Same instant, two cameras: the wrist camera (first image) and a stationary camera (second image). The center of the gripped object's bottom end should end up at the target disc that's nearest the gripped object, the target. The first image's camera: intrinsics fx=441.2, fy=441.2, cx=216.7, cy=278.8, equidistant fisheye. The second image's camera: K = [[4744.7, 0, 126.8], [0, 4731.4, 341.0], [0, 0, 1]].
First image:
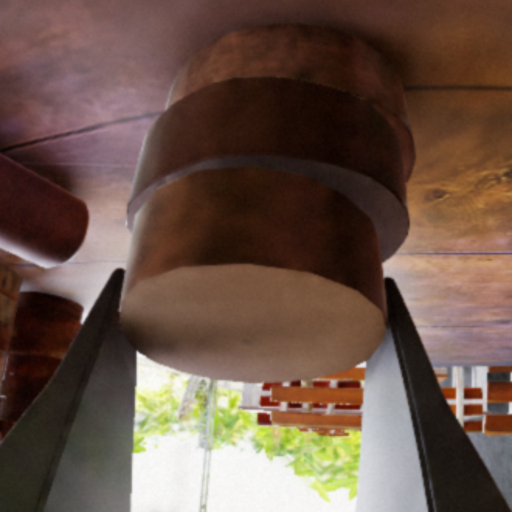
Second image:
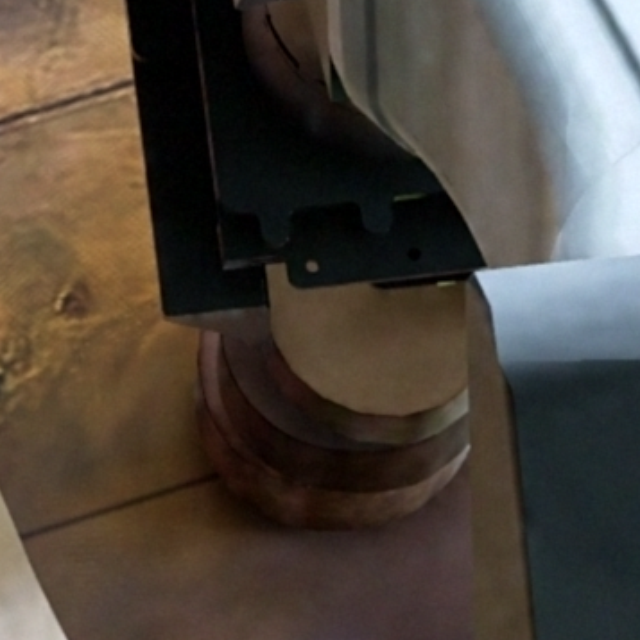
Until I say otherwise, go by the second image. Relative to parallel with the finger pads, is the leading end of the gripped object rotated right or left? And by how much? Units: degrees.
0 deg
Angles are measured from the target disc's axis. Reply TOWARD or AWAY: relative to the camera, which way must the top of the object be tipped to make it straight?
AWAY
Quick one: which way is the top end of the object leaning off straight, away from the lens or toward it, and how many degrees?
Toward the lens, 10°
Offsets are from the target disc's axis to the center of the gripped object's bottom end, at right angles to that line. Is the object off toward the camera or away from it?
toward
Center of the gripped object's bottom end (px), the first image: (253, 258)
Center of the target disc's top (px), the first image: (271, 240)
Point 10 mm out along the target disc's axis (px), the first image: (268, 282)
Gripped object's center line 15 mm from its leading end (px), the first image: (250, 324)
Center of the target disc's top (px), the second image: (356, 320)
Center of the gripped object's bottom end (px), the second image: (378, 324)
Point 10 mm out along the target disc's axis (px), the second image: (358, 295)
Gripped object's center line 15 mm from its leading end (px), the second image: (381, 298)
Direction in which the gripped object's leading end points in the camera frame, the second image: [0.00, 0.37, 0.93]
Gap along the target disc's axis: 7.1 mm
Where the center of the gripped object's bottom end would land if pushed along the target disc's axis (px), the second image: (376, 342)
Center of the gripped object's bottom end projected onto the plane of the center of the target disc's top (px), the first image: (256, 228)
